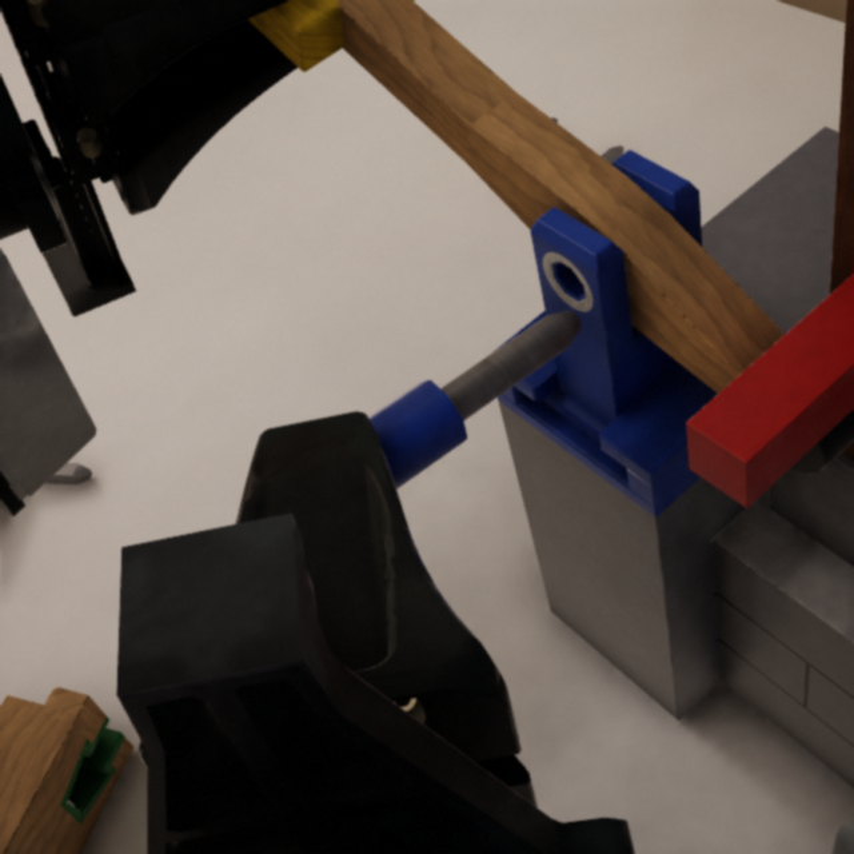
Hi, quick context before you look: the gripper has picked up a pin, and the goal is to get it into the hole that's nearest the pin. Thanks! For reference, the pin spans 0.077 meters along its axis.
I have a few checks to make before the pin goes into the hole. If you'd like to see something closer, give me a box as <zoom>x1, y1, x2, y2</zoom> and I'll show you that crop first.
<zoom>480, 210, 700, 430</zoom>
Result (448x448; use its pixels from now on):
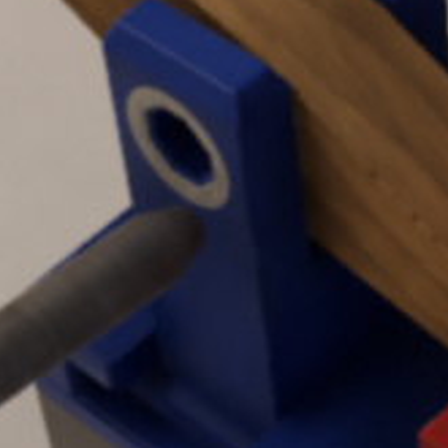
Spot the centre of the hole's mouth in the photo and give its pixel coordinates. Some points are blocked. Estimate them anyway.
[178, 147]
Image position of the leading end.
[193, 223]
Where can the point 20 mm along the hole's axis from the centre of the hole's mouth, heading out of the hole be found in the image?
[36, 261]
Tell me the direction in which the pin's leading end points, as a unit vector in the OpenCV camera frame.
[0.79, -0.55, 0.27]
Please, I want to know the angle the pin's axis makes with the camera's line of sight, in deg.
66.1 degrees
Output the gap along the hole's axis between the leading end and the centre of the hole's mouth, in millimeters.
5.2 mm
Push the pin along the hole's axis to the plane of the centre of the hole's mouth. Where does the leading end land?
[229, 193]
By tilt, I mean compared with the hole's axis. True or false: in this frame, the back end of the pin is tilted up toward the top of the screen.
True
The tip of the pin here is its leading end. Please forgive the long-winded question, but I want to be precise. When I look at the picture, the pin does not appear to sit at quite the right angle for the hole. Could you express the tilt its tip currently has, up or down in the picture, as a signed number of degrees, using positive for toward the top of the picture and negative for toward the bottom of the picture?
-4.1°
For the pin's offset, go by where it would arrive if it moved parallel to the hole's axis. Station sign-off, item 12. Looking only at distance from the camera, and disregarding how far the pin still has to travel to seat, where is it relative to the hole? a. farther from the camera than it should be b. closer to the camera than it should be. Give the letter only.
b
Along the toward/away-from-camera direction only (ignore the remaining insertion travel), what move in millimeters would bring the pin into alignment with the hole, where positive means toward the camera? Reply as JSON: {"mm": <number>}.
{"mm": -2.7}
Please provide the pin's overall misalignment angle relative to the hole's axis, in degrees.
4.1 degrees
